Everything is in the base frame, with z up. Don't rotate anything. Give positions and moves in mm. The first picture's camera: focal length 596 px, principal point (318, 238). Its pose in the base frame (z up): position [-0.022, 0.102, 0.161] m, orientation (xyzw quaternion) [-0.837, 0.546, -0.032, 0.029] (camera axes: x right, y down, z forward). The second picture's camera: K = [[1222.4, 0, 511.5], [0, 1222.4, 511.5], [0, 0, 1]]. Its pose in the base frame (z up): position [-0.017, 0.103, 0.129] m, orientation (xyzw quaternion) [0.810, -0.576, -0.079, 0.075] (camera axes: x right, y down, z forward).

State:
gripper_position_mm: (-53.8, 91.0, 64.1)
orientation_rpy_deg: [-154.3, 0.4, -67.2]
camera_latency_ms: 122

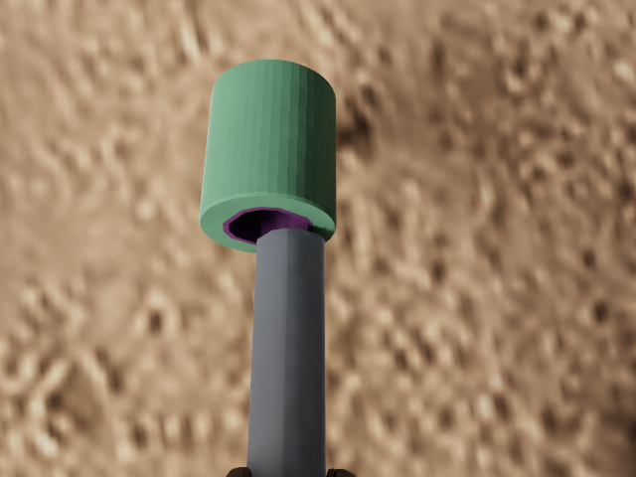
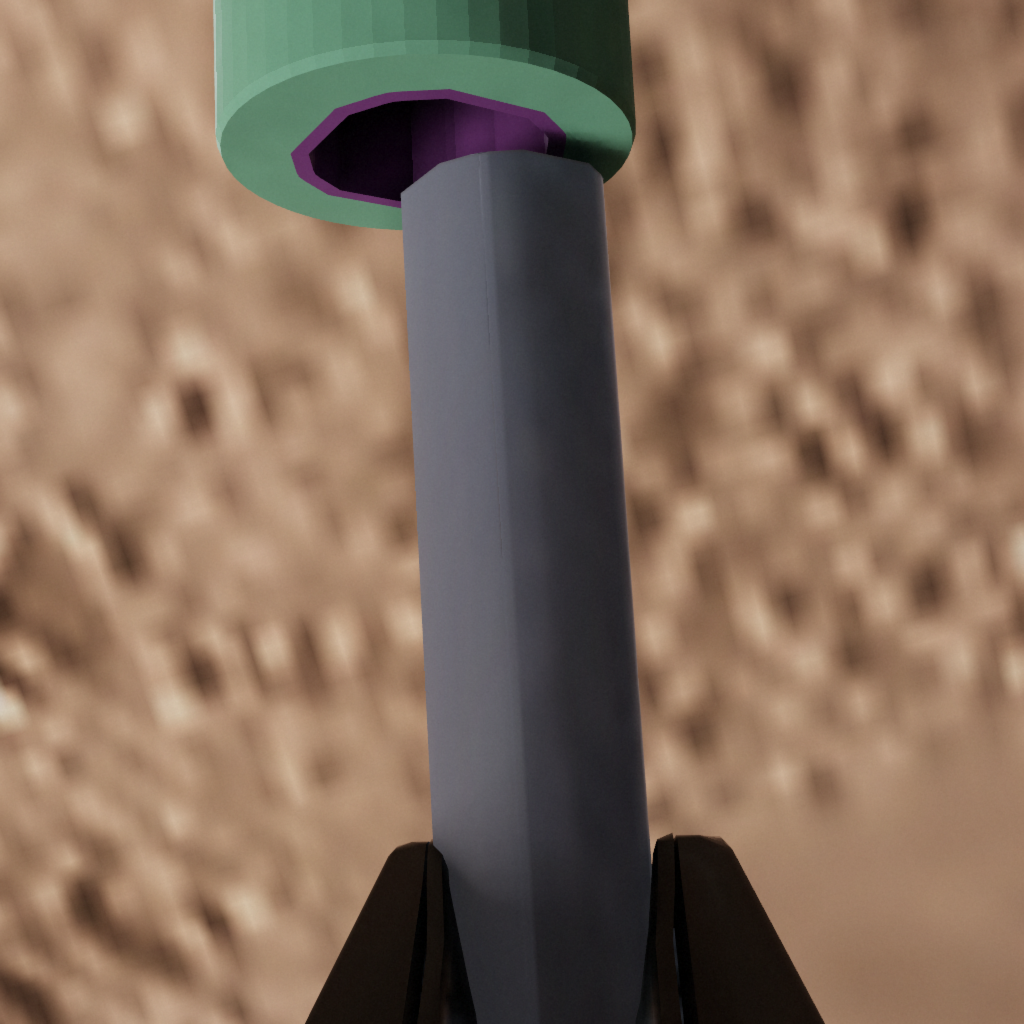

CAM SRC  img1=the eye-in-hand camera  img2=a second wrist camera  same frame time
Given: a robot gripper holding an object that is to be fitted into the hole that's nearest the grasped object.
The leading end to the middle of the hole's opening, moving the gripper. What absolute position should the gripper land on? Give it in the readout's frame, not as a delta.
(-53.2, 95.6, 66.4)
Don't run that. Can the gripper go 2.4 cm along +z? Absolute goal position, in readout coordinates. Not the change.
(-53.8, 91.0, 88.1)
